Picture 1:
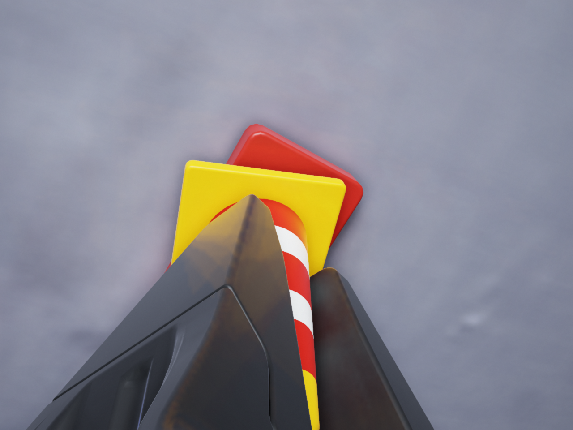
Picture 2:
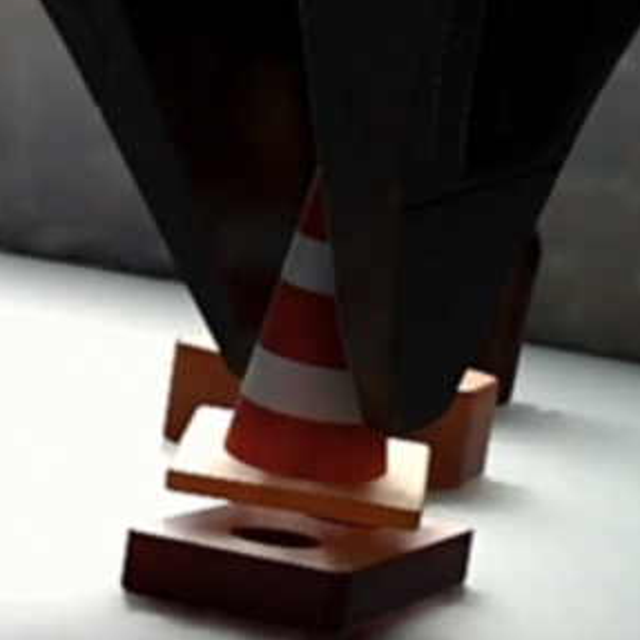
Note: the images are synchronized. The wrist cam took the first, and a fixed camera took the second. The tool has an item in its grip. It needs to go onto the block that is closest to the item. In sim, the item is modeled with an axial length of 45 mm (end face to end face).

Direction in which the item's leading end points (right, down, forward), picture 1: [-0.17, -0.49, 0.85]
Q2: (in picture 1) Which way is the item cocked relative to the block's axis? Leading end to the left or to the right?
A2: Right
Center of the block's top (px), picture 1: [256, 253]
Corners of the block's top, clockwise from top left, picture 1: [252, 126], [367, 187], [260, 359], [147, 317]
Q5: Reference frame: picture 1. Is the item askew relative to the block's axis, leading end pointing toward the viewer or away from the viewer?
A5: Toward
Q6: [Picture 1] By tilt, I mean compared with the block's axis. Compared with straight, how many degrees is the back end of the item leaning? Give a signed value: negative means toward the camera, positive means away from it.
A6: +7°
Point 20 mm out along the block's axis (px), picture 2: [339, 354]
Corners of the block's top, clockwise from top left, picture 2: [120, 526], [283, 486], [478, 526], [347, 575]
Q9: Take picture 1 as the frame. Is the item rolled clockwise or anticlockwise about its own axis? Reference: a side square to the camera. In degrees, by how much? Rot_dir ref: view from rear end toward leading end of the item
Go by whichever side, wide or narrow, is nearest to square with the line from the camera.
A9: 21 degrees clockwise
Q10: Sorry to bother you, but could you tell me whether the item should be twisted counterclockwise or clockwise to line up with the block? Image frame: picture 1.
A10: Clockwise
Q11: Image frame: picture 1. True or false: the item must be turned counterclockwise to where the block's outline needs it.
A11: False
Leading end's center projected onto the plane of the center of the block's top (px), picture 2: [296, 516]
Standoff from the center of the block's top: 4.6 mm
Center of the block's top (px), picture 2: [312, 526]
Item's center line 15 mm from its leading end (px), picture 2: [323, 353]
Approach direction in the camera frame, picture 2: [-0.17, 0.98, 0.11]
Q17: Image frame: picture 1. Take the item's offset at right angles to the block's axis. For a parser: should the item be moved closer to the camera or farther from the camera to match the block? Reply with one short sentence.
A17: It should be moved farther from the camera.
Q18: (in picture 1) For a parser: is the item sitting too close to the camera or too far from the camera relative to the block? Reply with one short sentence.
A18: It is too close to the camera.
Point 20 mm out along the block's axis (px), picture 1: [272, 307]
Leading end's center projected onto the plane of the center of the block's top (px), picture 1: [250, 227]
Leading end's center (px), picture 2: [302, 477]
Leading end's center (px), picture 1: [253, 237]
